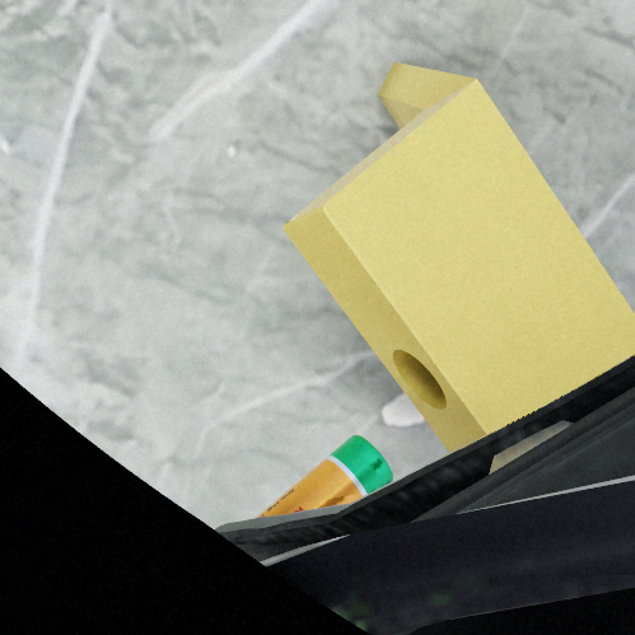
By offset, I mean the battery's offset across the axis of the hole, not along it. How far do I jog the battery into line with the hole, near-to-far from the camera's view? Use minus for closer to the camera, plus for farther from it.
+8 mm

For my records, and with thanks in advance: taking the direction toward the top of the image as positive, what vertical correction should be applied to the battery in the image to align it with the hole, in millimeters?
+5 mm

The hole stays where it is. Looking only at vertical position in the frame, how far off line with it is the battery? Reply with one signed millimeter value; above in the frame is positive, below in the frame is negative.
-5 mm

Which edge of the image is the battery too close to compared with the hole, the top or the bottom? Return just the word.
bottom
